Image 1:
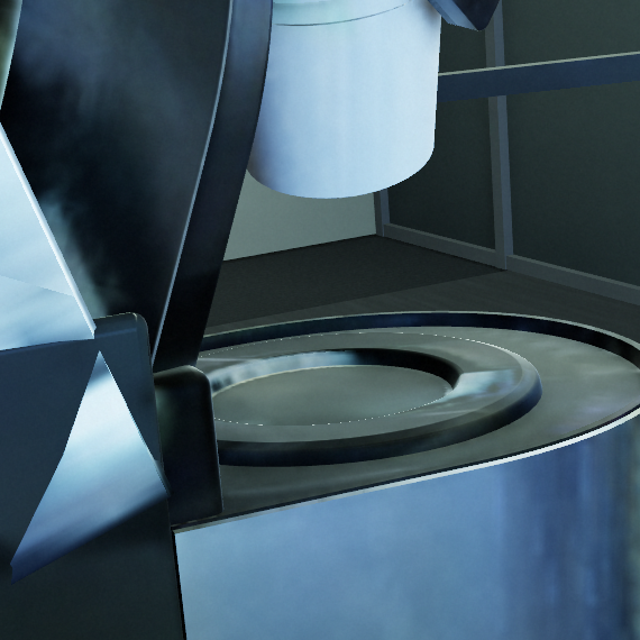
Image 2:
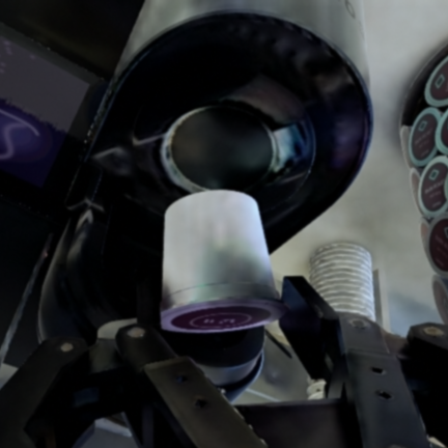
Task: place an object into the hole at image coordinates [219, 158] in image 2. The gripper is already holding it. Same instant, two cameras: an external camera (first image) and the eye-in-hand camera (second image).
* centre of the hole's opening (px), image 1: [322, 382]
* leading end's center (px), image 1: [338, 153]
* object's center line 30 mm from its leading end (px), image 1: [327, 9]
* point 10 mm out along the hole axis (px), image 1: [318, 333]
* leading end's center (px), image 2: [210, 211]
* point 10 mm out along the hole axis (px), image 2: [217, 172]
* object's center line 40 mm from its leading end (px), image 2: [219, 308]
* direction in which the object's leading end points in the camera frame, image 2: [-0.06, -0.96, 0.28]
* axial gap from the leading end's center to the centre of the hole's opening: 44.1 mm
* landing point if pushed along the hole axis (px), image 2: [222, 140]
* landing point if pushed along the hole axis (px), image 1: [354, 370]
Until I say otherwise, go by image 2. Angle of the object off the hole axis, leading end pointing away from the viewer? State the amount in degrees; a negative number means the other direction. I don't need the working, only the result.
-16
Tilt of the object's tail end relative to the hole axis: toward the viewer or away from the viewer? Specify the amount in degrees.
away, 16°
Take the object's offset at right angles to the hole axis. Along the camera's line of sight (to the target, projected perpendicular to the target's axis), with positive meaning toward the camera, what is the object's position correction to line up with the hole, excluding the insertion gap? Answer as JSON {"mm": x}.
{"mm": -9.9}
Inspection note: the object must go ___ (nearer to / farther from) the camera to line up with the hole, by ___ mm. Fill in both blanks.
Farther from, 9.9 mm
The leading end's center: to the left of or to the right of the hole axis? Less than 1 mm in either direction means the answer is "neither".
neither
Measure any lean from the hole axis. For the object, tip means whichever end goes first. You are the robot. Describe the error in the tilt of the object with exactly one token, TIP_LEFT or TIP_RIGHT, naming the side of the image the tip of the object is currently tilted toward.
TIP_LEFT
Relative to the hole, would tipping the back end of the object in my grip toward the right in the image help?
No
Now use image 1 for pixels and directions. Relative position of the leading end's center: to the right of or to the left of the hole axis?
right
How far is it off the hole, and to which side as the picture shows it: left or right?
6.7 mm to the right
